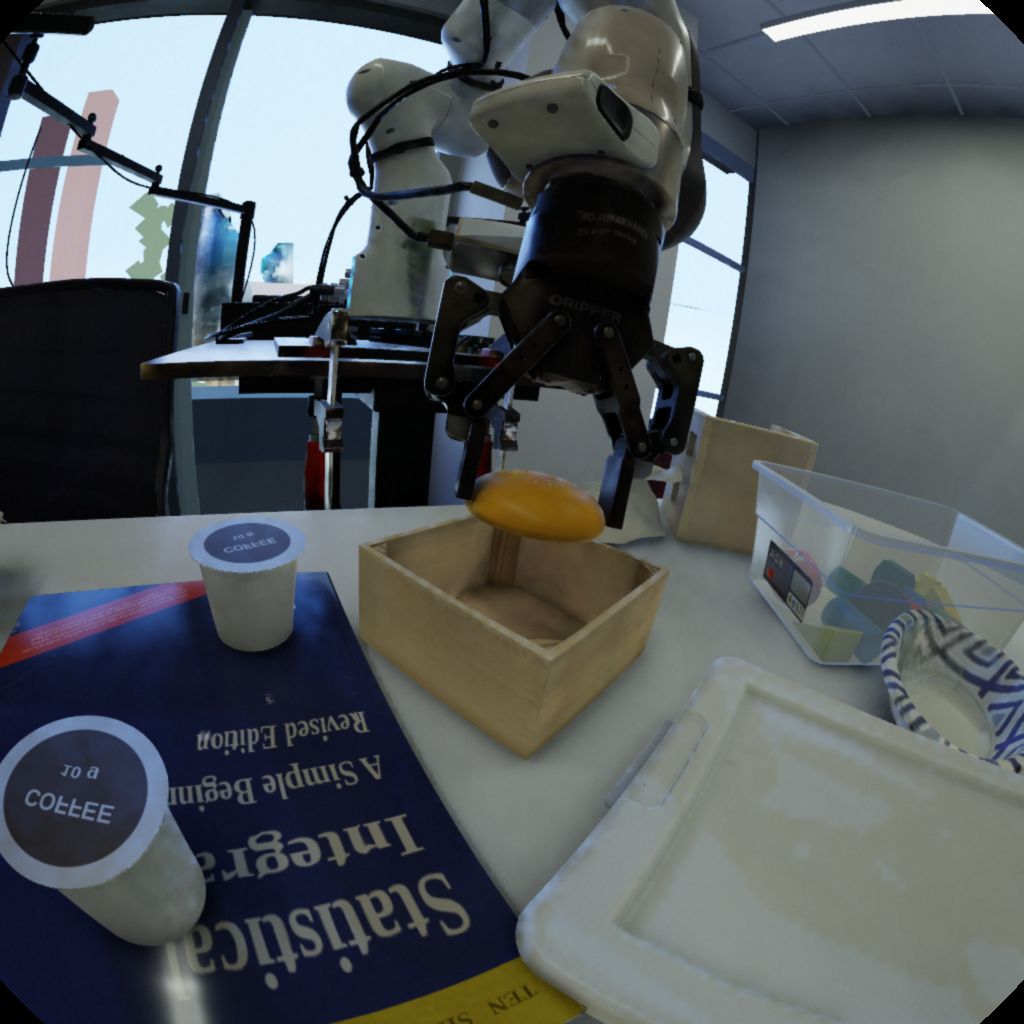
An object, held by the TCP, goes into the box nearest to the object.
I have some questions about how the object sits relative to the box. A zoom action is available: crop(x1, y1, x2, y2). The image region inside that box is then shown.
crop(300, 350, 810, 860)
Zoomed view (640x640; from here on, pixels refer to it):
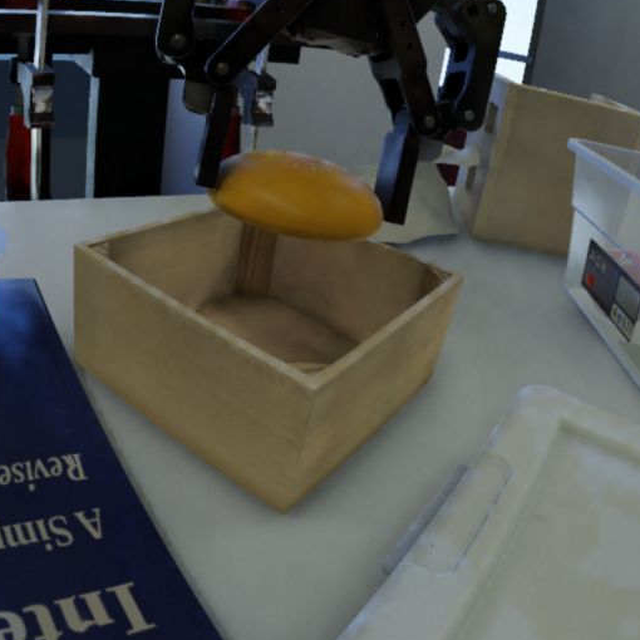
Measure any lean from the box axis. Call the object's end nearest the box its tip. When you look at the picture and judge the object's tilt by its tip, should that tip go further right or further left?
The tip should go further right.
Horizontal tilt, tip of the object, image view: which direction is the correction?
Right
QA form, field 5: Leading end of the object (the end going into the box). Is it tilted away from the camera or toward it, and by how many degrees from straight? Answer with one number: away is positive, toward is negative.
-3°
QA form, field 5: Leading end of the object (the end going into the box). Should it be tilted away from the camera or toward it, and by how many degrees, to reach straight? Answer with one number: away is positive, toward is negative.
3°
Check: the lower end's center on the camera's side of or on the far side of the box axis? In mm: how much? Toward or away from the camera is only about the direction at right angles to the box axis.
camera's side, 13.3 mm
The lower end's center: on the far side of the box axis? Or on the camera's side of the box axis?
camera's side
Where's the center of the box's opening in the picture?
[279, 263]
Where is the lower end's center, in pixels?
[292, 210]
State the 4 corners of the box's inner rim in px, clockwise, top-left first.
[86, 247], [260, 197], [454, 274], [313, 380]
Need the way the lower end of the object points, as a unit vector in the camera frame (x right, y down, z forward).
[-0.20, 0.94, 0.28]
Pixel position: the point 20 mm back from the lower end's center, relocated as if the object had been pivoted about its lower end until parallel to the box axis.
[299, 164]
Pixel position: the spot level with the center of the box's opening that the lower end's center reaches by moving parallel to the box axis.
[281, 276]
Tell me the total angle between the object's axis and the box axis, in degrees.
5°
